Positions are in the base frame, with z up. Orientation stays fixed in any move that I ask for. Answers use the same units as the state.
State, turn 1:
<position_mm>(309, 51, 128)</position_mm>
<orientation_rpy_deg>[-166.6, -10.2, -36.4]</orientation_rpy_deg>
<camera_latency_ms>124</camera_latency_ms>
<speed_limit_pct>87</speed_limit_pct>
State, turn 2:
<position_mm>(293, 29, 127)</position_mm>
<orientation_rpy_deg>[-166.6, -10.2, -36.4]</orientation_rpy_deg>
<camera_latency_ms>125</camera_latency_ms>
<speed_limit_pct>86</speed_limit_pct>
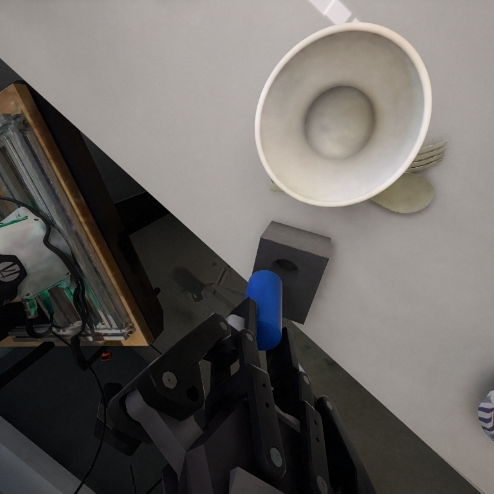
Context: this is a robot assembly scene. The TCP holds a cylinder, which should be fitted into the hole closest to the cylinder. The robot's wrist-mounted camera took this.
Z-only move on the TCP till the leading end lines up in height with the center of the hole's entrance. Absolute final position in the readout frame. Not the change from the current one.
(293, 29, 92)
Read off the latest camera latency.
125 ms
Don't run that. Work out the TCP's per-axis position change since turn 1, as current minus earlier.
(-16, -22, -1)
